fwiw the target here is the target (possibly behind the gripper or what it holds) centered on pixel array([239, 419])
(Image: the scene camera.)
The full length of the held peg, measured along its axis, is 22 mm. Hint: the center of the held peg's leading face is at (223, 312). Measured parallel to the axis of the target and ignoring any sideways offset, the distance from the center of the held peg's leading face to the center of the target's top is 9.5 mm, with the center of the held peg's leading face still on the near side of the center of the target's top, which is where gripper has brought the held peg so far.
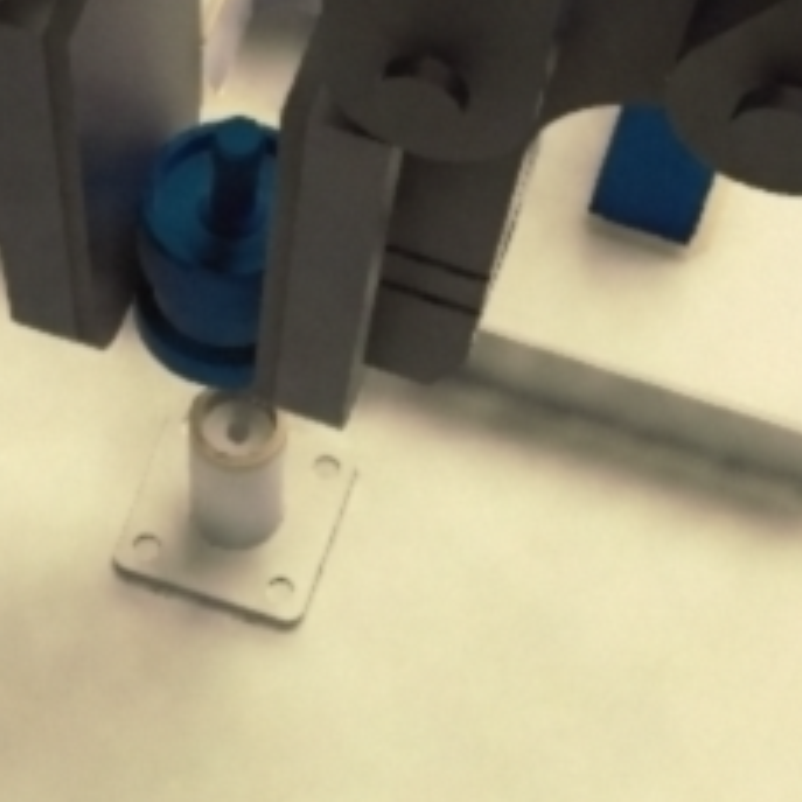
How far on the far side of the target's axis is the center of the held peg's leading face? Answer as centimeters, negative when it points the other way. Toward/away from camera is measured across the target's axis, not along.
0.4

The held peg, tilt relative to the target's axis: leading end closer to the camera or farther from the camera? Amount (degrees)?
closer, 1°

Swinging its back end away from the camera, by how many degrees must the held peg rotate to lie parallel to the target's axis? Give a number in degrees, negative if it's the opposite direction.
-1
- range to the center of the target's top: 17.8 cm
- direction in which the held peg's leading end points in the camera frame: [-0.04, 0.34, 0.94]
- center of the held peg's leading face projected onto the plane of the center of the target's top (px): (221, 375)
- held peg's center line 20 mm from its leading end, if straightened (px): (230, 156)
